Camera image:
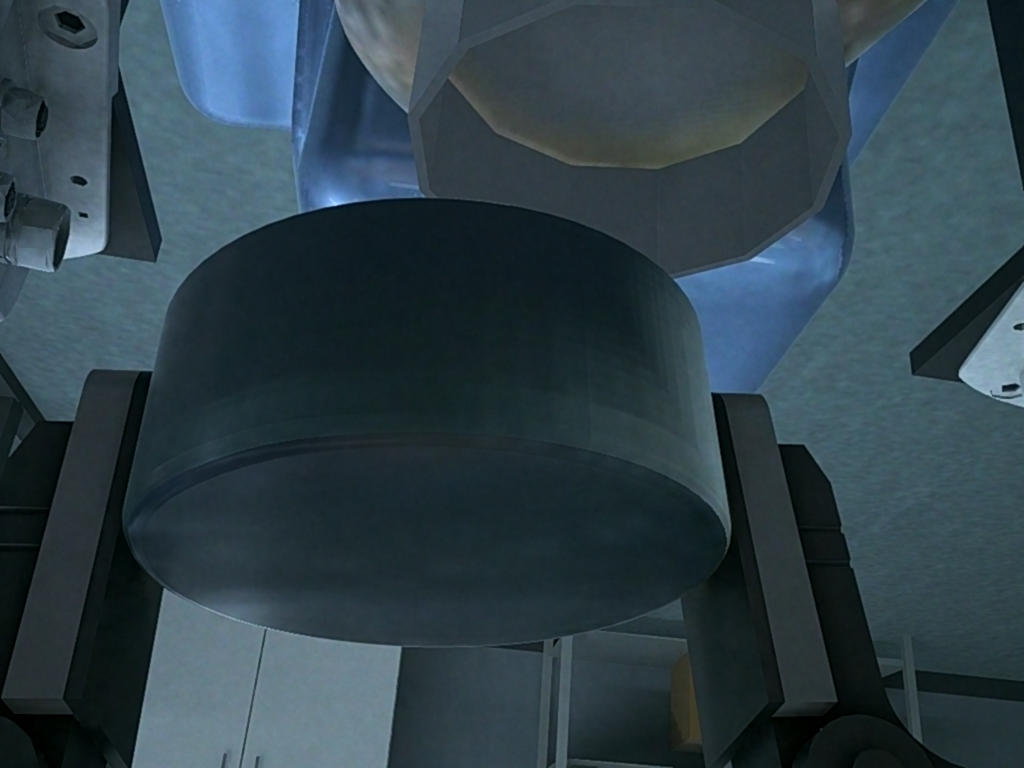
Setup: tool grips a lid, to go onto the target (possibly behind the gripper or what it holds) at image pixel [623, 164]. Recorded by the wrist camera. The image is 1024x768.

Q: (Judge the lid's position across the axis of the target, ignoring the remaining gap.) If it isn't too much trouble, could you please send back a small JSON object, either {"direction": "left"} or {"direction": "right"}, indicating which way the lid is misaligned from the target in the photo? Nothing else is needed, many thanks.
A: {"direction": "left"}
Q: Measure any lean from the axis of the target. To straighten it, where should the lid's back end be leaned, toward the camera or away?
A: It should be leaned away from the camera.
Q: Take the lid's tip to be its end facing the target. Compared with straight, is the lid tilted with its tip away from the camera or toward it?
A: It's tilted with its tip away from the camera.
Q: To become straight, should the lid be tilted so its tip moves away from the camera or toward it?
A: It should be tilted so its tip moves toward the camera.
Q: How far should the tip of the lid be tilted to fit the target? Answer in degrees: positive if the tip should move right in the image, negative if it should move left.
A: +5°
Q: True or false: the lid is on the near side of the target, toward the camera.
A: False
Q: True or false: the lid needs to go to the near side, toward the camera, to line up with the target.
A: True
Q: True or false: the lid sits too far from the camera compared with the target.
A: True
